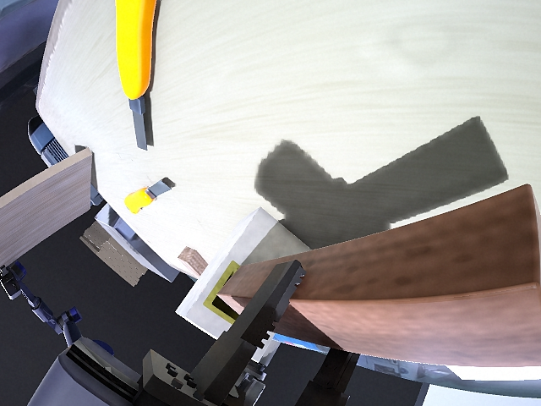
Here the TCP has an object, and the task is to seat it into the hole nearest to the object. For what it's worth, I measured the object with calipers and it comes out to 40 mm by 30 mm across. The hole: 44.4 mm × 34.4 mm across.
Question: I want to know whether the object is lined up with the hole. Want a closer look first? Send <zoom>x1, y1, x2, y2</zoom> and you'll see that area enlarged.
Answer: <zoom>170, 186, 390, 406</zoom>
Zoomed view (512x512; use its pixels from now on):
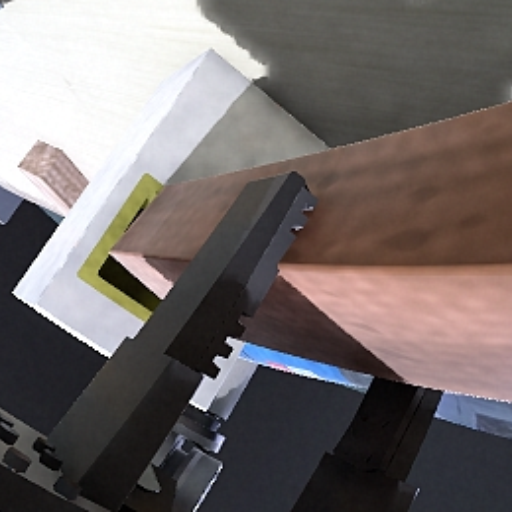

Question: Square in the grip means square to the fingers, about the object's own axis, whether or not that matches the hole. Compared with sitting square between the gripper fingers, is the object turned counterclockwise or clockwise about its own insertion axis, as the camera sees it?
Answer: Clockwise

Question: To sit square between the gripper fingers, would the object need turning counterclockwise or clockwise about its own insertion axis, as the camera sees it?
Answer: Counterclockwise

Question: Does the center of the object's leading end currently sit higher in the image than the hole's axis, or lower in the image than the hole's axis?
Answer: Higher

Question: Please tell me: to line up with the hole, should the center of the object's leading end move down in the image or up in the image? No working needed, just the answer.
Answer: Down

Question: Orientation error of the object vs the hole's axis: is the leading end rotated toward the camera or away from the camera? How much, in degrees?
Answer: Away, 1°

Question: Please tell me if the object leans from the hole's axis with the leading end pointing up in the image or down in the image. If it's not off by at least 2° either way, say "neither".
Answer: neither

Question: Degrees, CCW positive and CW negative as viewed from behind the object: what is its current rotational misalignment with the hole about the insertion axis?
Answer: -7°

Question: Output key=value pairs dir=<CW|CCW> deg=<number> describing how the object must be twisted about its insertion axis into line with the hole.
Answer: dir=CCW deg=7
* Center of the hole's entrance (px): (176, 268)
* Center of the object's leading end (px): (179, 257)
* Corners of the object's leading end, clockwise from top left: (164, 184), (245, 260), (194, 327), (107, 251)
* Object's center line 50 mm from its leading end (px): (250, 262)
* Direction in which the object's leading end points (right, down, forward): [-0.45, 0.28, 0.85]
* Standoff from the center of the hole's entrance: 3.3 mm
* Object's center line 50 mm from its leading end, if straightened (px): (252, 257)
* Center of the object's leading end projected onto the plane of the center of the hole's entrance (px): (175, 257)
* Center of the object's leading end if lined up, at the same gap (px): (180, 269)
